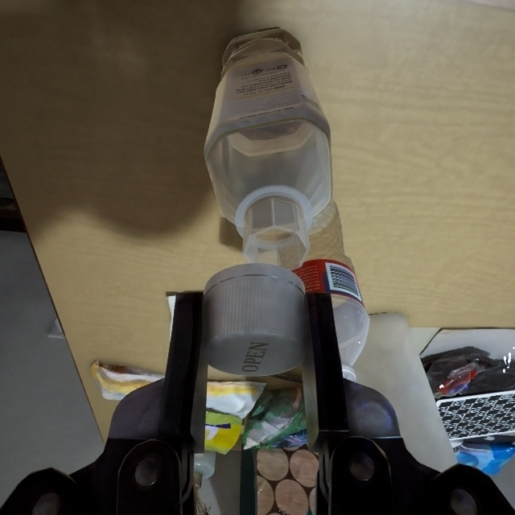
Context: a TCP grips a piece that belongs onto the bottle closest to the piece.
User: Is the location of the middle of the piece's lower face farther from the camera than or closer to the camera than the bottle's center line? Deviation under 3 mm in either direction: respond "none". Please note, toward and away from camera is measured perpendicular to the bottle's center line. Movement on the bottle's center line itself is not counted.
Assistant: Closer
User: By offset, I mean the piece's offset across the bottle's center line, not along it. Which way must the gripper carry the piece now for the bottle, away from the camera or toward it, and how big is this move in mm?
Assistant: Away from the camera, 8.2 mm.
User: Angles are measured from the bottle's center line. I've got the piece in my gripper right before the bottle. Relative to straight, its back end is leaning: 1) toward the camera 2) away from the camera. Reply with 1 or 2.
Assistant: 2
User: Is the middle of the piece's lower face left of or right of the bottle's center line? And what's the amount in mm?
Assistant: Left, 8.0 mm
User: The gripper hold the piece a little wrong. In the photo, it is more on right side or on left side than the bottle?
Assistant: Left side
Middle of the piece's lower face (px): (254, 292)
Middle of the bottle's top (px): (276, 251)
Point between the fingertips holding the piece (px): (254, 307)
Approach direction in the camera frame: [-0.01, -0.68, 0.73]
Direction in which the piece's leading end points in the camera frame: [0.00, -0.79, 0.61]
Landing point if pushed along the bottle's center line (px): (254, 236)
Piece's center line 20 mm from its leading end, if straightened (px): (254, 348)
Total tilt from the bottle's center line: 9°
